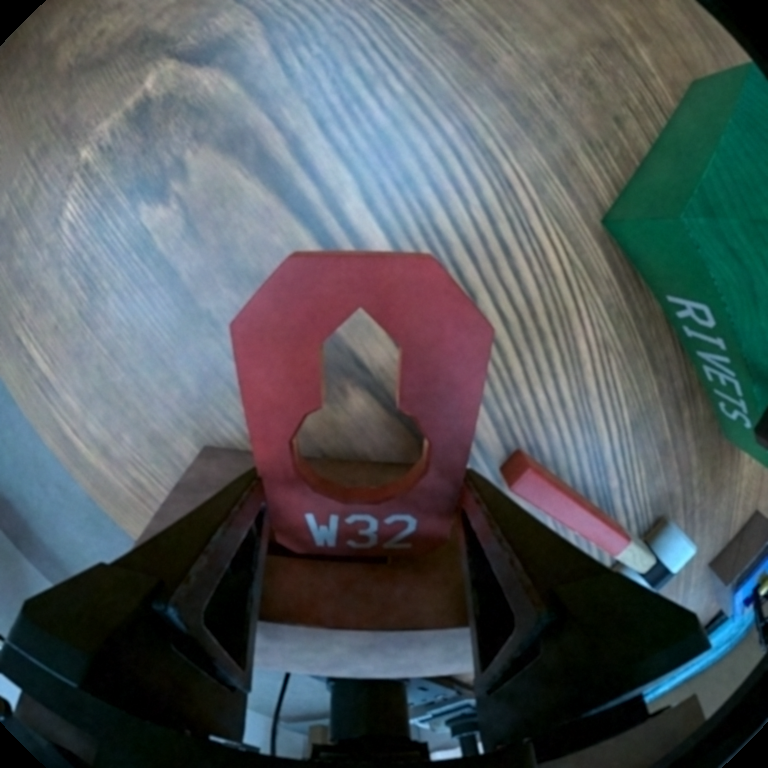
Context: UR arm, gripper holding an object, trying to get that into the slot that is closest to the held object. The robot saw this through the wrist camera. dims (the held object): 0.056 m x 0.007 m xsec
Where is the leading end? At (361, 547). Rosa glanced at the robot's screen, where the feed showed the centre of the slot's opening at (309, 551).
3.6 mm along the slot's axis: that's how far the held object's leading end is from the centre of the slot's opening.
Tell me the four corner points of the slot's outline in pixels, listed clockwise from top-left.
(234, 534), (389, 548), (391, 564), (228, 549)

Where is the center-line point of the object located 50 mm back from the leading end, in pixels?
(360, 434)

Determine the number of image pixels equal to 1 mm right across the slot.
2.8

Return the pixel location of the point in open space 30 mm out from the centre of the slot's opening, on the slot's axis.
(306, 484)

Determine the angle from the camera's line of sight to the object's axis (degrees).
34 degrees

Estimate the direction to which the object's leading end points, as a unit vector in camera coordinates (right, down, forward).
[-0.03, 0.87, 0.49]

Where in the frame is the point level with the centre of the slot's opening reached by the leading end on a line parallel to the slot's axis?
(361, 554)

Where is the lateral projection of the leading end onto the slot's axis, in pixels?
(308, 544)

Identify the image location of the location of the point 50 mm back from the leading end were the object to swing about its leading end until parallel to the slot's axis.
(373, 418)

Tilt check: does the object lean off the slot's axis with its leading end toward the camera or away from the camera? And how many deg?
away, 9 degrees
